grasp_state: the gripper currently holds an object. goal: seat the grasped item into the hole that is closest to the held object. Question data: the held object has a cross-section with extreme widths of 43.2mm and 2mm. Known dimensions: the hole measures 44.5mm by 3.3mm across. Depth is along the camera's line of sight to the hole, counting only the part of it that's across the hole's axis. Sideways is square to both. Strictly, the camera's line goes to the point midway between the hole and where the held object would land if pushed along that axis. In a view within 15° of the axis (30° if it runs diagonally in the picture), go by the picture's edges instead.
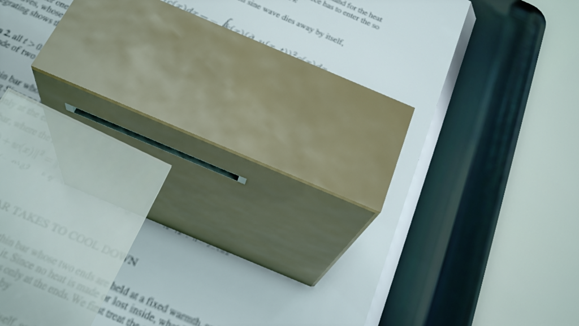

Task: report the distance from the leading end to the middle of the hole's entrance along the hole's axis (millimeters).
3.3
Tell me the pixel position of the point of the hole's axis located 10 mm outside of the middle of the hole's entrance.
(138, 177)
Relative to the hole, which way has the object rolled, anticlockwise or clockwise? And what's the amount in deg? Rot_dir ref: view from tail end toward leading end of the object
6 deg clockwise
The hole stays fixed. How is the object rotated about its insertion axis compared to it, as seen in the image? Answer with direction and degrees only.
clockwise 6 degrees
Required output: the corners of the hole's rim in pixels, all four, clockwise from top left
(72, 106), (239, 176), (237, 181), (73, 112)
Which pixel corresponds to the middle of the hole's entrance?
(155, 144)
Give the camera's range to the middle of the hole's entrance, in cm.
17.7 cm
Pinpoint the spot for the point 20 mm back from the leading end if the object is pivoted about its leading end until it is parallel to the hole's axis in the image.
(51, 198)
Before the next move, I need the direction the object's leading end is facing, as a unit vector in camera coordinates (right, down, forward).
[0.34, -0.83, 0.45]
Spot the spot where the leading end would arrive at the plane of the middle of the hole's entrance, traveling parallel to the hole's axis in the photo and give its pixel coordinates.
(97, 118)
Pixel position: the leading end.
(91, 128)
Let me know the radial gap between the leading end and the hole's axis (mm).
15.7
